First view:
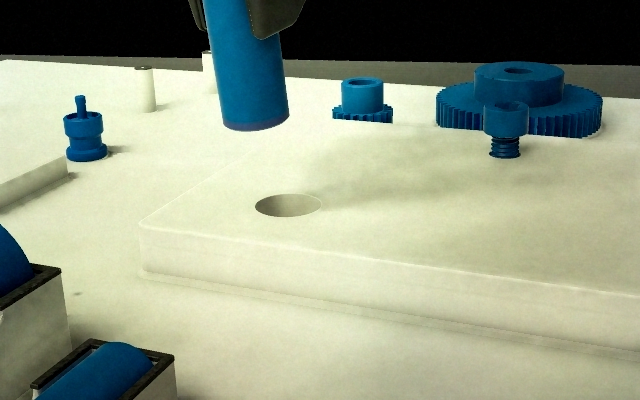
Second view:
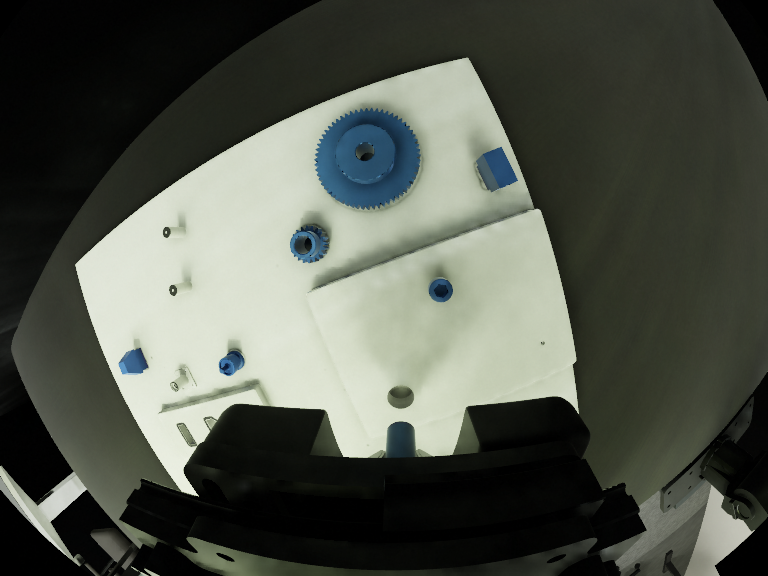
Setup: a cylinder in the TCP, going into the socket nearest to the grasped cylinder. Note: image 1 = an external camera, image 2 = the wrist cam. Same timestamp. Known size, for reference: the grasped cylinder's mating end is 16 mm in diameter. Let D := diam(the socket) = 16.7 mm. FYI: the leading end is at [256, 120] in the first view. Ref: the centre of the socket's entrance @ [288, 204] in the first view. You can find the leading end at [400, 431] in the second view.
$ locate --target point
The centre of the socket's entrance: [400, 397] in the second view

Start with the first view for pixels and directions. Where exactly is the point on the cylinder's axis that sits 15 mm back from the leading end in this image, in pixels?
[247, 59]
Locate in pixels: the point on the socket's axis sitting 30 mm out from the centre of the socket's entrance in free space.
[283, 89]
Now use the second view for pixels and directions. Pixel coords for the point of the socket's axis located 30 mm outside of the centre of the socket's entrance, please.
[401, 423]
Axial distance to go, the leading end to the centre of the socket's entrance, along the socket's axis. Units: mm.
24 mm
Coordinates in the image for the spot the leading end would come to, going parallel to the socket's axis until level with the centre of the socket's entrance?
[400, 410]
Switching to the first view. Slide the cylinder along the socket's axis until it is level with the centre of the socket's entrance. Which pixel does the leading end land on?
[261, 215]
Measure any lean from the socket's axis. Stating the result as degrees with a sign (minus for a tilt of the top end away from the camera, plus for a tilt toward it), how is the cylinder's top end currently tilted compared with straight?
+4°
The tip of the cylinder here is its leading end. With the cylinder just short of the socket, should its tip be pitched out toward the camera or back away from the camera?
Out toward the camera
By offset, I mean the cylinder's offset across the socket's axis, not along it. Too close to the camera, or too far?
Too close.
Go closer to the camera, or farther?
Farther.
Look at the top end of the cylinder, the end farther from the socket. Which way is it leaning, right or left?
Left
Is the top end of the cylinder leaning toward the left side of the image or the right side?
Left side
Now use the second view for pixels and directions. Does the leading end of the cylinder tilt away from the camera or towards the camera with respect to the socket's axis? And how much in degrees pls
7° towards
